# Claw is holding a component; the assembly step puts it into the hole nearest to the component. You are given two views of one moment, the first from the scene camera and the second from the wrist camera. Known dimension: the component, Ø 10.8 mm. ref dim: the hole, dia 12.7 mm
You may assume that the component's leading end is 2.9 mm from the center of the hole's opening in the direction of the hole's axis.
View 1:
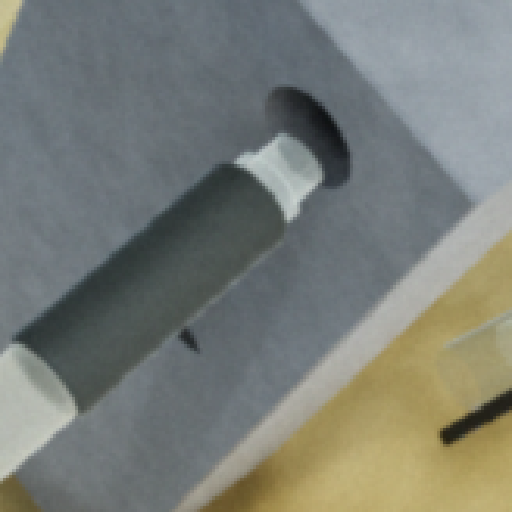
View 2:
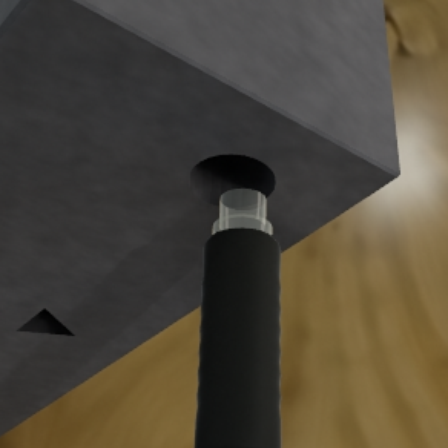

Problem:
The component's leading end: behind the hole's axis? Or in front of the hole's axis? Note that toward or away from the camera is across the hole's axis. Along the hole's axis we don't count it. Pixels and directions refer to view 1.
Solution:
In front
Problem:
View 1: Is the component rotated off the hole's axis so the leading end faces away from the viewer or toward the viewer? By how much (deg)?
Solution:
5 degrees toward
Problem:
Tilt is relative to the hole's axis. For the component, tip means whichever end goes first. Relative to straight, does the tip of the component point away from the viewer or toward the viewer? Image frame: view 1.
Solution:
toward
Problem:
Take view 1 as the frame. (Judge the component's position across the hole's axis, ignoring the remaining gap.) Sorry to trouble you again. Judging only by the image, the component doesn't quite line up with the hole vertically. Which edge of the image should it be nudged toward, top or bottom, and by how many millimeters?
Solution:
Top, 1 mm
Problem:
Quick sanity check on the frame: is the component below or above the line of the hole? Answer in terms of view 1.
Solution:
Below
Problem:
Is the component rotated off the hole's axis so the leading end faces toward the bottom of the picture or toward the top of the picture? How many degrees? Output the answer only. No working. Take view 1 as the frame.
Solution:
6 degrees up
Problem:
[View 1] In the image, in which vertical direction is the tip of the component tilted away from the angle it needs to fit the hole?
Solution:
Up
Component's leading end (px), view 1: (299, 159)
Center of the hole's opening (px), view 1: (307, 137)
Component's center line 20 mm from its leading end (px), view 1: (164, 276)
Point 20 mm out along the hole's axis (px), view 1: (167, 233)
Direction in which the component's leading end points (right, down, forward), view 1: [0.74, -0.62, 0.26]
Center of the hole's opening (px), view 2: (231, 182)
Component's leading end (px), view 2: (243, 199)
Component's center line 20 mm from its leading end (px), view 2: (240, 331)
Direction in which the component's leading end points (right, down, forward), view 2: [0.04, -0.88, 0.47]
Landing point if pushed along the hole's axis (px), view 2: (243, 183)
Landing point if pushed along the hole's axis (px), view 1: (319, 145)
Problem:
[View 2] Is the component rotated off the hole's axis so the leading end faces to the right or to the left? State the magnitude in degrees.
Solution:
0 degrees
